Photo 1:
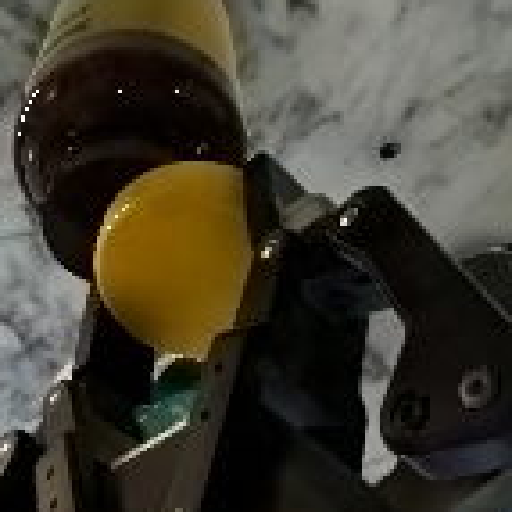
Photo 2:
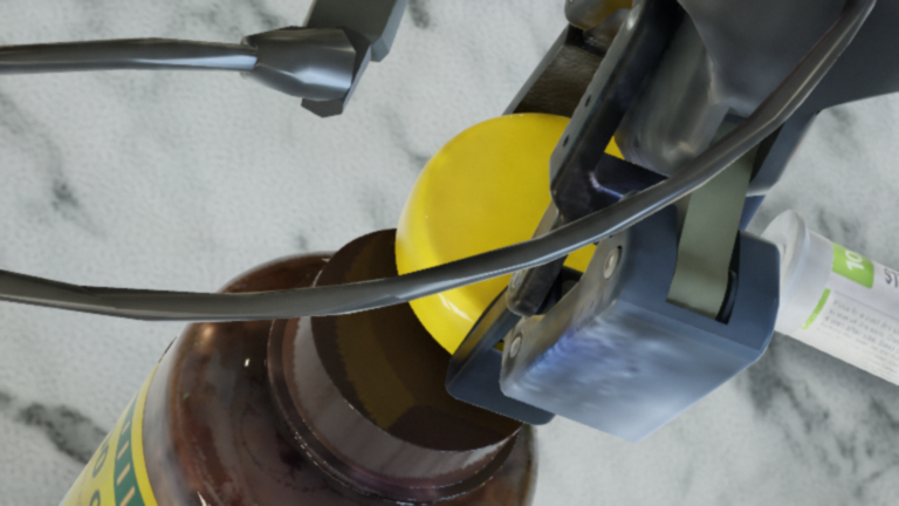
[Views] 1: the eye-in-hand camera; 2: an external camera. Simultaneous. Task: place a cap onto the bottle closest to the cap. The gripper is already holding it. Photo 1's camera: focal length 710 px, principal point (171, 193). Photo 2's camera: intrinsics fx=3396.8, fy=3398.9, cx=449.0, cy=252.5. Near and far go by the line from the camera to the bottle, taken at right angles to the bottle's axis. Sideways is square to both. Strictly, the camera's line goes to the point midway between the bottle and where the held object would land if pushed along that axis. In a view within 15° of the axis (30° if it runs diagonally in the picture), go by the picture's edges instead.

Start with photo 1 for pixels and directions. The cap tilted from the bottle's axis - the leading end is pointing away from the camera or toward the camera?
away
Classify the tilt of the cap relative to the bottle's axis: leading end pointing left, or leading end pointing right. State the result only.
right
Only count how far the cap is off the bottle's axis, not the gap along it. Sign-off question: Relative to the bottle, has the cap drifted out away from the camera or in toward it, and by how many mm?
In toward the camera, 1.3 mm
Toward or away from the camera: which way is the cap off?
Toward the camera
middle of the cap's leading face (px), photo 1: (200, 251)
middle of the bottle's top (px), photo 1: (124, 227)
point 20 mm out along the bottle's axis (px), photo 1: (120, 272)
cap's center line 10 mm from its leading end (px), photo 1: (197, 272)
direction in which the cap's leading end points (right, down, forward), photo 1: [0.12, -0.48, 0.87]
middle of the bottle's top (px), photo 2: (429, 337)
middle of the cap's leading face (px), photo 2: (536, 267)
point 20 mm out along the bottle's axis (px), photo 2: (470, 287)
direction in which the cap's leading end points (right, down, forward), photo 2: [-0.25, 0.53, 0.81]
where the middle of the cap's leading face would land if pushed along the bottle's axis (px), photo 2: (511, 297)
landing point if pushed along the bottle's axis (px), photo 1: (199, 225)
